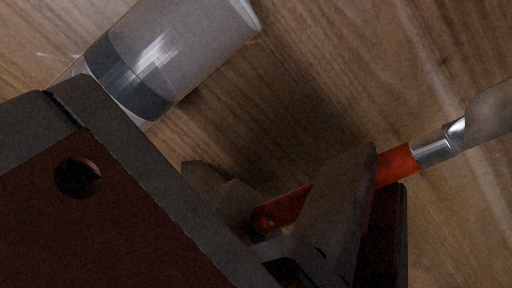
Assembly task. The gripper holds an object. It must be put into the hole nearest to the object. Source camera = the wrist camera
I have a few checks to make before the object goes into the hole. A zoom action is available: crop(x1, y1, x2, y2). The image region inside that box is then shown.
crop(220, 150, 330, 260)
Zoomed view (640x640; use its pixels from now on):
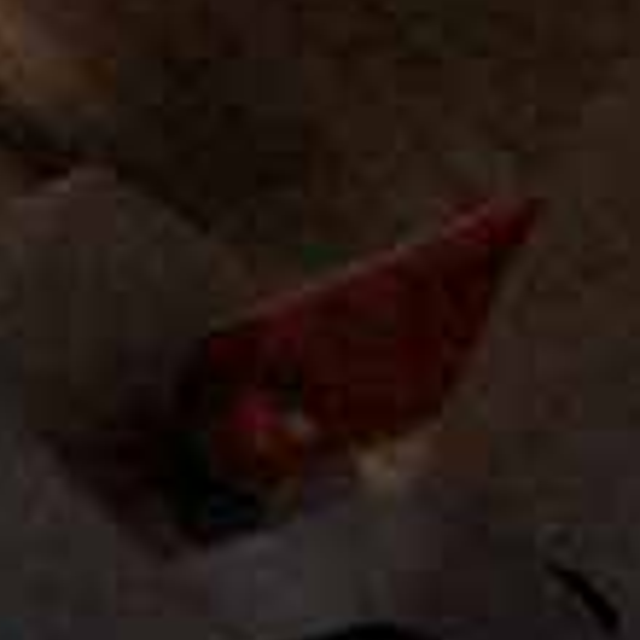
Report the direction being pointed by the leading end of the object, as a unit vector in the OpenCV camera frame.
[-0.70, 0.43, 0.57]
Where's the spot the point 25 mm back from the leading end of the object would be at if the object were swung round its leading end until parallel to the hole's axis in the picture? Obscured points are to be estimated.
(442, 327)
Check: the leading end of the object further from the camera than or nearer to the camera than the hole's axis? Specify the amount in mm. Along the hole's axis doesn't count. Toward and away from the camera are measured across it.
0 mm
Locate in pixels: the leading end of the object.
(204, 425)
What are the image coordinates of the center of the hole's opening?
(210, 476)
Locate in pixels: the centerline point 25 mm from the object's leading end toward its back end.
(421, 333)
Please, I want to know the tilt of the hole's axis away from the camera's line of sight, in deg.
57°
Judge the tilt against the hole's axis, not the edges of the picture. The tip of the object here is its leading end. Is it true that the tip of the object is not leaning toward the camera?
Yes
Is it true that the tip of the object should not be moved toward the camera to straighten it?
No
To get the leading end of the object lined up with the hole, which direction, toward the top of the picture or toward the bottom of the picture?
down
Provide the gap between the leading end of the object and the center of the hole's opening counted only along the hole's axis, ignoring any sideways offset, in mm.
2 mm
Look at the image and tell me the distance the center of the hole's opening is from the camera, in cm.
17.6 cm
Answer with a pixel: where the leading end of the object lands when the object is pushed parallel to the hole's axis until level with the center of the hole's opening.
(191, 431)
